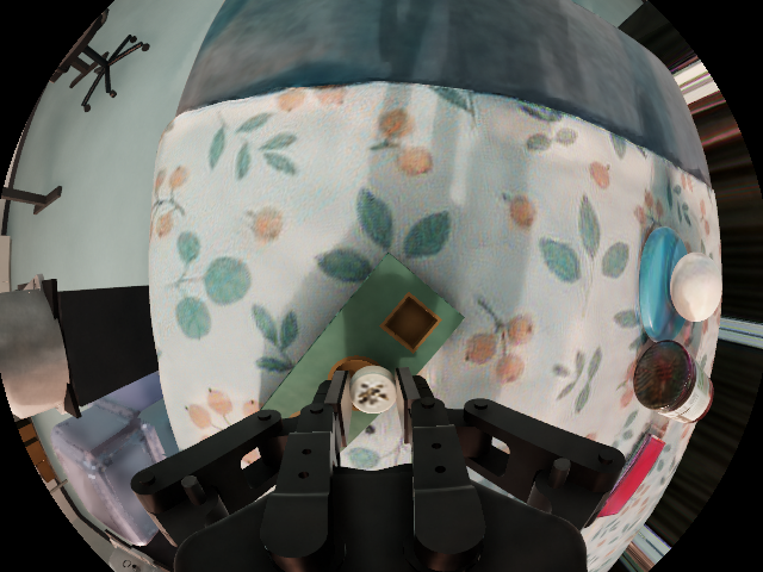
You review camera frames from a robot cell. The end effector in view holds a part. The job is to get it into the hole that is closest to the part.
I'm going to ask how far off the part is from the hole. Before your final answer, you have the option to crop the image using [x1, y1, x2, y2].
[290, 310, 460, 480]
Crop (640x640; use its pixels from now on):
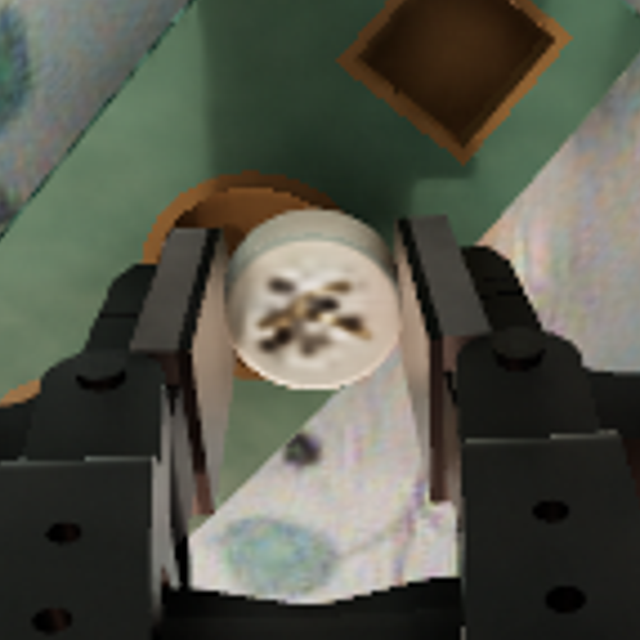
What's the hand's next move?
Shift the part 8 mm to the left and 2 mm away from the viewer. Then slide it straight in.
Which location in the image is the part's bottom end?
[313, 285]
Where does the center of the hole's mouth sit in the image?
[255, 280]
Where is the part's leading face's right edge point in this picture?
[398, 289]
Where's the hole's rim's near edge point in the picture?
[259, 188]
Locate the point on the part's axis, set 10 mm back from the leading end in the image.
[313, 315]
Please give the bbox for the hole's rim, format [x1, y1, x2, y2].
[157, 187, 354, 366]
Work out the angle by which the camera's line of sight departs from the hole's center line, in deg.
24°
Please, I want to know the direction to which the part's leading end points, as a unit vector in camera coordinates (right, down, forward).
[-0.03, -0.04, 1.00]
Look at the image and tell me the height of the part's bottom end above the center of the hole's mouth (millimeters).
5 mm
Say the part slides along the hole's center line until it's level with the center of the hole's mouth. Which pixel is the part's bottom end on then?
[313, 272]
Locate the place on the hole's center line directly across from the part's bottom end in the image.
[253, 293]
